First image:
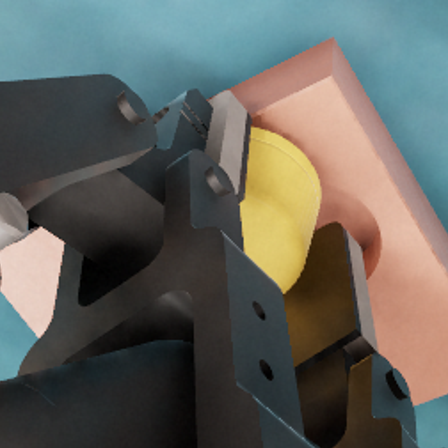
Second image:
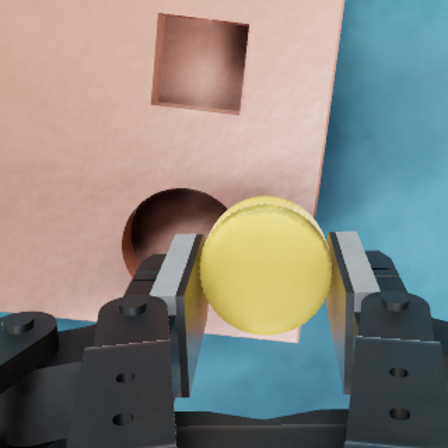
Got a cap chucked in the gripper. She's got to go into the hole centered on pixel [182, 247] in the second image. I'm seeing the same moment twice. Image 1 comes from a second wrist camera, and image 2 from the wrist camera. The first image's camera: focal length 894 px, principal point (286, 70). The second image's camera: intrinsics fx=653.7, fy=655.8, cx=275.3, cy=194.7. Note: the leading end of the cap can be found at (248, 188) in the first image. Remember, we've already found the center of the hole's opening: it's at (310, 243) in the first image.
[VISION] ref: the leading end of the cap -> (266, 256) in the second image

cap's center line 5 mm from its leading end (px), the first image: (243, 202)
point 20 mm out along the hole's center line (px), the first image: (305, 300)
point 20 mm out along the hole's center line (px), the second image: (171, 271)
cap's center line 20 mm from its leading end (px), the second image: (266, 271)
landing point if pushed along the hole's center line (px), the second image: (266, 248)
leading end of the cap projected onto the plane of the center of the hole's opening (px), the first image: (251, 171)
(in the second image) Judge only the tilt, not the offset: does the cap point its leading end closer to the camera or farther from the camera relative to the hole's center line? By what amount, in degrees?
farther, 7.3 degrees
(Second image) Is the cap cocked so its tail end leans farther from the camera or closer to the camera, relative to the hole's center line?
closer
